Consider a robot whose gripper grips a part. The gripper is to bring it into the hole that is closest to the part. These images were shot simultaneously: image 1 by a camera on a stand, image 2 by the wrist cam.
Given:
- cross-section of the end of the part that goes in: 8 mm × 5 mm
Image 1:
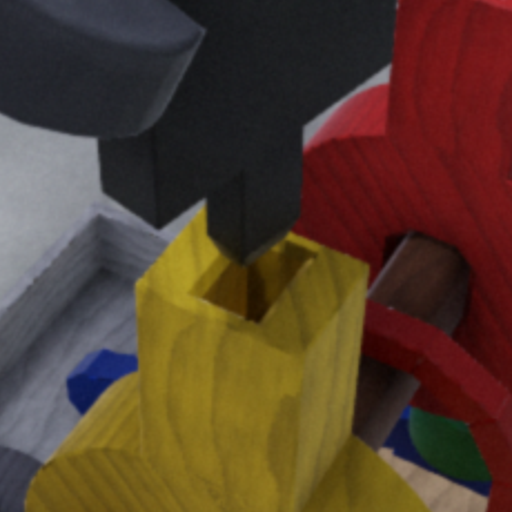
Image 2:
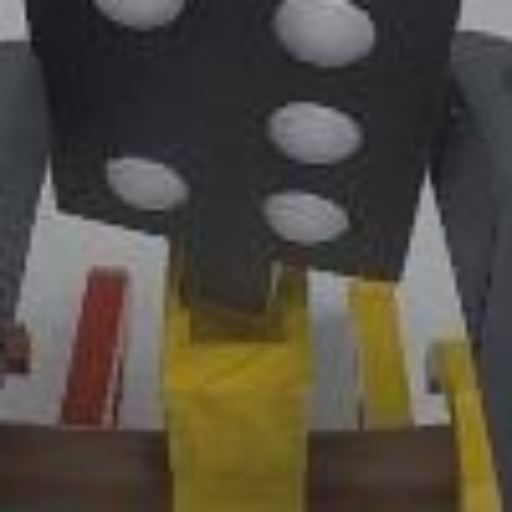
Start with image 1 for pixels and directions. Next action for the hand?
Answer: Turn the part 14 degrees anticlockwise, as seen from its top. Then push it straight in.
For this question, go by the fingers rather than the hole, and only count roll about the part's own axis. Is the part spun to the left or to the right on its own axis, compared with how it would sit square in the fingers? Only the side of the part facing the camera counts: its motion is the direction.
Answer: left
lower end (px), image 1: (253, 245)
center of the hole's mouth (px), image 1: (253, 273)
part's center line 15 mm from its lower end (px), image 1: (254, 124)
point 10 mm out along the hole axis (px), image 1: (256, 195)
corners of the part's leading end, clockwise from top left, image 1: (212, 255), (263, 216), (294, 236), (243, 276)
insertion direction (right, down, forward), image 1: [-0.04, 0.76, 0.65]
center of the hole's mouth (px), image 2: (236, 310)
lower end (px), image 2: (232, 298)
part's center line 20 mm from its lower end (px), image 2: (235, 191)
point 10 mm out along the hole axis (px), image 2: (235, 261)
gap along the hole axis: 0.32 cm
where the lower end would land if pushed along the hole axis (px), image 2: (232, 312)
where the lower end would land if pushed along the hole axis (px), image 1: (252, 269)
